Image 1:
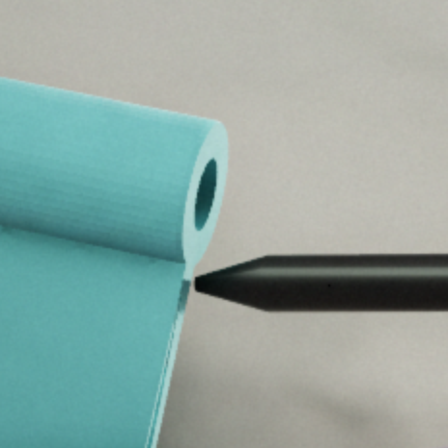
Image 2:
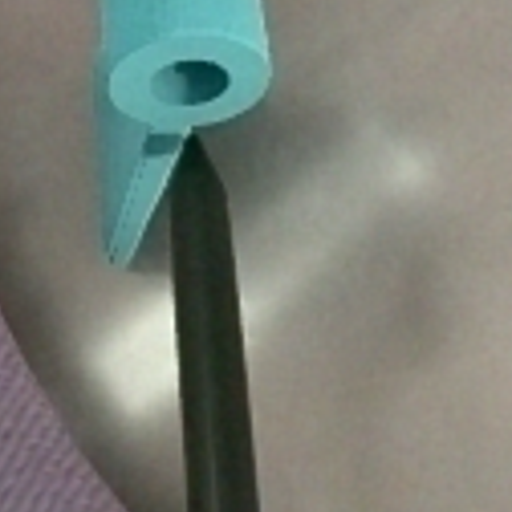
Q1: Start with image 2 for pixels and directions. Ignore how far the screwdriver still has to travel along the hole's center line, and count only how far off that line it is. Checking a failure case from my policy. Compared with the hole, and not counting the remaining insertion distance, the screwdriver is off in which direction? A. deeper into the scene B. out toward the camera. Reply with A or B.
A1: A

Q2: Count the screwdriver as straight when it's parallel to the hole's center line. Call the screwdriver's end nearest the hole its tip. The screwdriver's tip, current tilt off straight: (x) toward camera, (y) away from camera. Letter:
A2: y

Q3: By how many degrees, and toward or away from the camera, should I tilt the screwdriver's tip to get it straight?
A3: 12 degrees, toward the camera.
